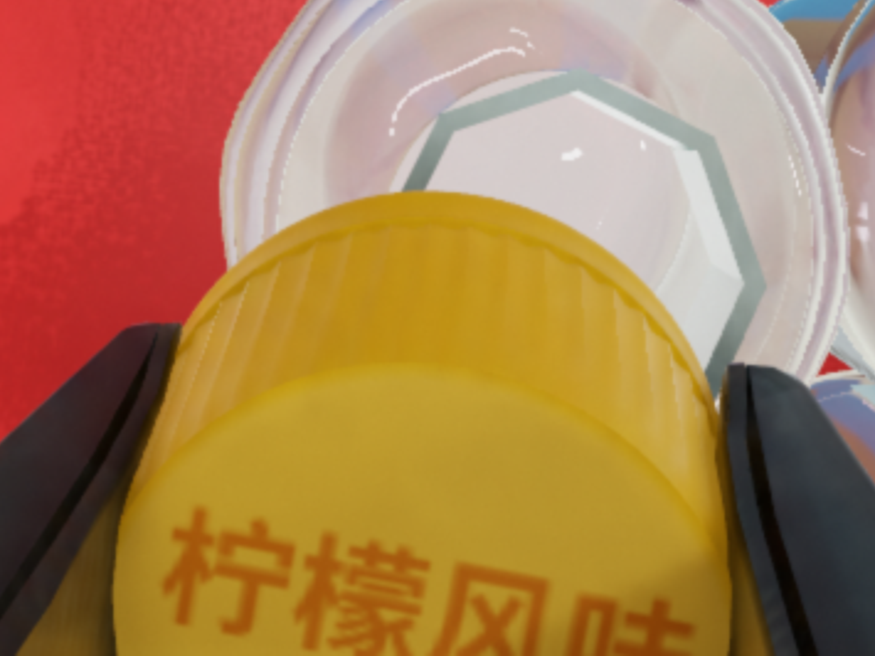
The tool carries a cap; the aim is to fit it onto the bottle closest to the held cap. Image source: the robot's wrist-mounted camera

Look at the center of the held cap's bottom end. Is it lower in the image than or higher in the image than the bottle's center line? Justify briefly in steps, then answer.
Leading end at (433, 467), bottle at (569, 269)
Gap along the axis ≈ 18.4 mm
Pushed straight on, it lands at (438, 410)
Its miss has a component of 141.3 px toward the bottom of the picture
Scale that way ≈ 16.18 px/mm
Offset = 141.3 / 16.18 = 8.7 mm
Answer: Lower
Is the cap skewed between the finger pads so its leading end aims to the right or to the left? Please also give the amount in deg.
1° left
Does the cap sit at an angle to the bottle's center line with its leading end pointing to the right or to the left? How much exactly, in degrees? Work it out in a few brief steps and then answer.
Leading end at (433, 467)
10 mm back along its center line: (423, 574)
If it were straight, that would be at (430, 508)
The difference has a component of 7.1 px to the left
At about 20.39 px/mm, that's 7.1 / 20.39 = 0.3 mm
Its tail end leans asin(0.3 / 10) = 2° that way, so its leading end points to the right
Answer: 2° right
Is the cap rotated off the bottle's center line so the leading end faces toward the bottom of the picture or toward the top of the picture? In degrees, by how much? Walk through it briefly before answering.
Leading end at (433, 467)
10 mm back along its center line: (423, 574)
If it were straight, that would be at (430, 508)
The difference has a component of 68.6 px toward the bottom of the picture
At about 21.96 px/mm, that's 68.6 / 21.96 = 3.1 mm
Its tail end leans asin(3.1 / 10) = 18° that way, so its leading end points toward the top of the picture
Answer: 18° up
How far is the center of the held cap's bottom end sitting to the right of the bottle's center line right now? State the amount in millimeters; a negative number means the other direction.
-8.6
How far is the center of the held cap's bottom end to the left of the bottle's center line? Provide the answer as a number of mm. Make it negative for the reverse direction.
8.6
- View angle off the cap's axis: 29°
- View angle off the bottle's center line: 6°
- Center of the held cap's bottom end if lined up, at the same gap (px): (588, 300)
